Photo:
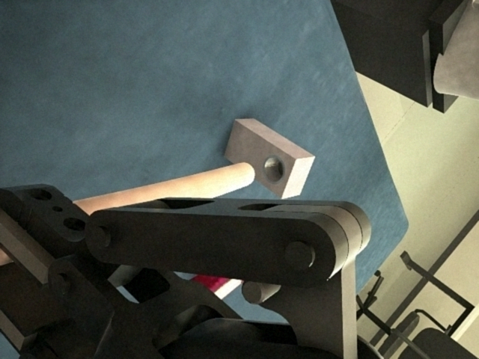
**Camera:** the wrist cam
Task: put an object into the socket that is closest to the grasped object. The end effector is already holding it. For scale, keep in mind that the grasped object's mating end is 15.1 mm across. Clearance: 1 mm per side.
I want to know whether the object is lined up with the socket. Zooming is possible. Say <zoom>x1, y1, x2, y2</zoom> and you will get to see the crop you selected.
<zoom>170, 110, 330, 270</zoom>
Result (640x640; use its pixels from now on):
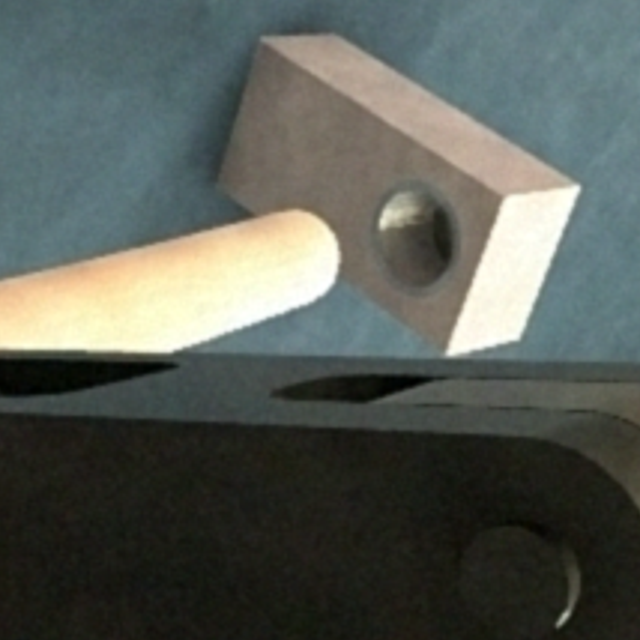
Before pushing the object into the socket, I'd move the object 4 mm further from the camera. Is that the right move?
Not yet. Tilt the object's back end 2.5° toward the top of the picture and 16.5° further from the camera, pivoting on its leading end. Then make that move, and slide it straight in.
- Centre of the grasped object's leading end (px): (303, 254)
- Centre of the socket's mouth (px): (414, 239)
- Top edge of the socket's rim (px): (406, 190)
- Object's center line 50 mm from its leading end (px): (132, 298)
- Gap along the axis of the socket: 32 mm
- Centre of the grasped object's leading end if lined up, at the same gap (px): (283, 260)
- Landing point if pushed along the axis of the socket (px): (434, 233)
